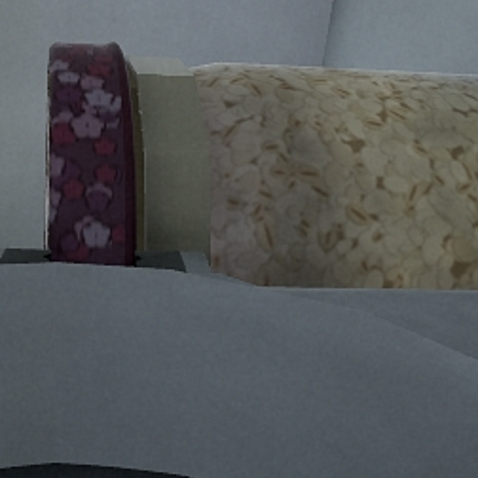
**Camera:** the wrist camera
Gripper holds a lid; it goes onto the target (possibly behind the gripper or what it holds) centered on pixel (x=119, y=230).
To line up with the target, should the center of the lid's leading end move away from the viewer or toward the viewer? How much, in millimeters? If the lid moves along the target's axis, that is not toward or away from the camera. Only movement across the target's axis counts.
Unclear from this view: probably between 12 mm toward and 6 mm away. I'd look again from closer, or from another side.
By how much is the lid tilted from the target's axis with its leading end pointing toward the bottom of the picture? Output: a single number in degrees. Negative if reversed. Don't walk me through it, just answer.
-1
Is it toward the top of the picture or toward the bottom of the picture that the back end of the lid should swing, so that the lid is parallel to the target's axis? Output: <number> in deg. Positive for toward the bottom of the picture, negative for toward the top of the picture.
-1
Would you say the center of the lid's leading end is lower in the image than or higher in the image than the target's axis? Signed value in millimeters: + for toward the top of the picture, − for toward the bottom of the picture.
-1
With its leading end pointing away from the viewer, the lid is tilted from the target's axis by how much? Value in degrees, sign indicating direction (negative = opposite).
-1
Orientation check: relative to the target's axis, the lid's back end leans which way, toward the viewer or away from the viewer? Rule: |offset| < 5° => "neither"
neither
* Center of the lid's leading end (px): (113, 232)
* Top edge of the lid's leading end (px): (114, 47)
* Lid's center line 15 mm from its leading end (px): (58, 232)
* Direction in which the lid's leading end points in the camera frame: [0.98, 0.02, 0.18]
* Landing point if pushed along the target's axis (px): (119, 232)
